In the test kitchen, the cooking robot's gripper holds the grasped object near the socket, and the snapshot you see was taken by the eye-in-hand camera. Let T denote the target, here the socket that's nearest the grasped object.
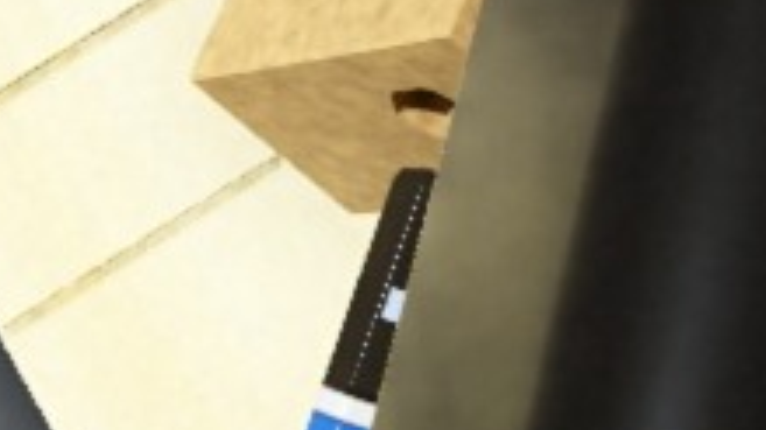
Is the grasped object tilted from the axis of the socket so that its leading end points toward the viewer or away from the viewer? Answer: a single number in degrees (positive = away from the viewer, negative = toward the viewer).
-20

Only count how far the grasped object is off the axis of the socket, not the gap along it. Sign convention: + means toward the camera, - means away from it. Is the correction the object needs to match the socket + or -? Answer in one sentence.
The correction is -.

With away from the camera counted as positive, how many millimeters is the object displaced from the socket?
-6 mm

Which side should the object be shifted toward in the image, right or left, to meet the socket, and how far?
Left, 3 mm

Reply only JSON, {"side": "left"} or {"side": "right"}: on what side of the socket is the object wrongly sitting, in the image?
{"side": "right"}
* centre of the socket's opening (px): (430, 112)
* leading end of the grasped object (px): (438, 172)
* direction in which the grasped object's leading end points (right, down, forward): [0.32, -0.95, -0.05]
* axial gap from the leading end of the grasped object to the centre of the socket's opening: 9 mm
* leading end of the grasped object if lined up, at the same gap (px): (399, 186)
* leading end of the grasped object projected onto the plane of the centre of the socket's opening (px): (470, 95)
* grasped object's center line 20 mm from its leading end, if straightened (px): (363, 354)
